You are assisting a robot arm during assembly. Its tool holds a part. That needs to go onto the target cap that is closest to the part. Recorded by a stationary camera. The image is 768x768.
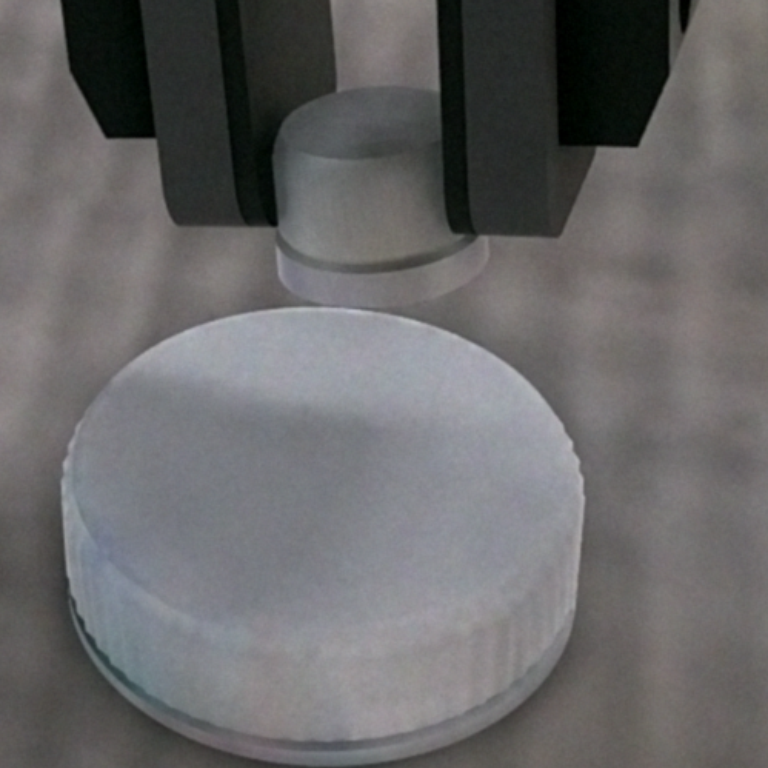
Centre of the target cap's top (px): [319, 459]
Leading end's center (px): [382, 261]
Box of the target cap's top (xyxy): [69, 302, 578, 639]
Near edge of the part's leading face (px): [379, 309]
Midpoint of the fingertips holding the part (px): [384, 82]
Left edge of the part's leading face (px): [278, 269]
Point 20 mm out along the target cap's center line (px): [324, 246]
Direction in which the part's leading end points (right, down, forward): [0.18, 0.87, 0.47]
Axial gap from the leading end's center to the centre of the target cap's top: 21.0 mm
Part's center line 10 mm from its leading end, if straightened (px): [387, 142]
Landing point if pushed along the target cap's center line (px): [372, 486]
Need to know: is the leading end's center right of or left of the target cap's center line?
Right
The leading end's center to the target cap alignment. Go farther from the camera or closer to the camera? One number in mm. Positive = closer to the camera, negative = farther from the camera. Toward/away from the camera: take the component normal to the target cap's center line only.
-2.7
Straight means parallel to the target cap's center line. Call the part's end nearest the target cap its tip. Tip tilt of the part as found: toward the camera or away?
As found, the tip is tilted 12° toward the camera.
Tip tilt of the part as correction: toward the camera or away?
As correction, the tip should be tilted 12° away from the camera.
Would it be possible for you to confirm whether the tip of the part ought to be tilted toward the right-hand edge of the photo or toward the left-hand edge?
It ought to be tilted toward the left-hand edge.
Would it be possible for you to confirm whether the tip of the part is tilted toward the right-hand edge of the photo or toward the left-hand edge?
It is tilted toward the right-hand edge.
